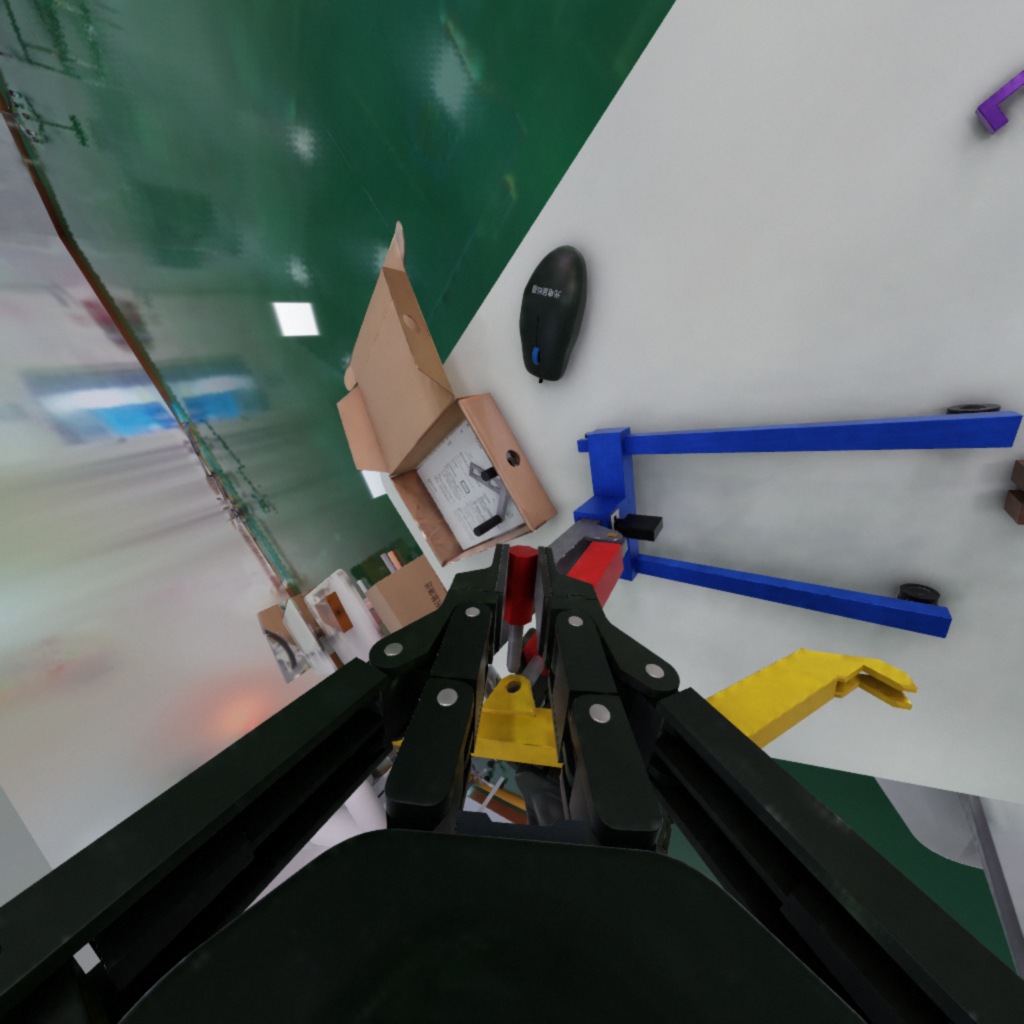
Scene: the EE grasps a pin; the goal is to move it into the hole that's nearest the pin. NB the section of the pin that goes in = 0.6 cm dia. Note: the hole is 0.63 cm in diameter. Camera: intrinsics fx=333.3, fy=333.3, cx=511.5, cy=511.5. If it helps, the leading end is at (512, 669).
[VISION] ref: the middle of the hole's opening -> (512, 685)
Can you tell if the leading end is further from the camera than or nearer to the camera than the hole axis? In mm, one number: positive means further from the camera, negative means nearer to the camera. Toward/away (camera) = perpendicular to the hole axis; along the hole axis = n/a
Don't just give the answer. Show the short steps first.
Leading end at (512, 669), hole at (512, 685)
Gap along the axis ≈ 11.5 mm
Pushed straight in, it lands at (517, 689)
Its miss has a component of 4.4 px nearer to the camera
Scale that way ≈ 1.81 px/mm
Offset = 4.4 / 1.81 = 2.4 mm
Answer: -2.4
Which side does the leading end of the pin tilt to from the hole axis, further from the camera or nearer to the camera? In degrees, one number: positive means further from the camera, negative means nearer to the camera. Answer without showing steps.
-2
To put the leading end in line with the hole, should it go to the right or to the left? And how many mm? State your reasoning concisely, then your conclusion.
Leading end at (512, 669), hole at (512, 685)
Gap along the axis ≈ 11.5 mm
Pushed straight in, it lands at (517, 689)
Its miss has a component of 3.8 px to the right
Scale that way ≈ 2.22 px/mm
Offset = 3.8 / 2.22 = 1.7 mm
Answer: left, 1.7 mm
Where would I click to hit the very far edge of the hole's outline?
(511, 680)
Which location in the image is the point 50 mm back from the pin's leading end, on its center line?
(521, 564)
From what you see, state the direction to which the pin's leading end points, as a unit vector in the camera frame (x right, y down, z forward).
[-0.07, 0.96, 0.26]
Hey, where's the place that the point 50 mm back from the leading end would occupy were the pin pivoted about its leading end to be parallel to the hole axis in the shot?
(489, 571)
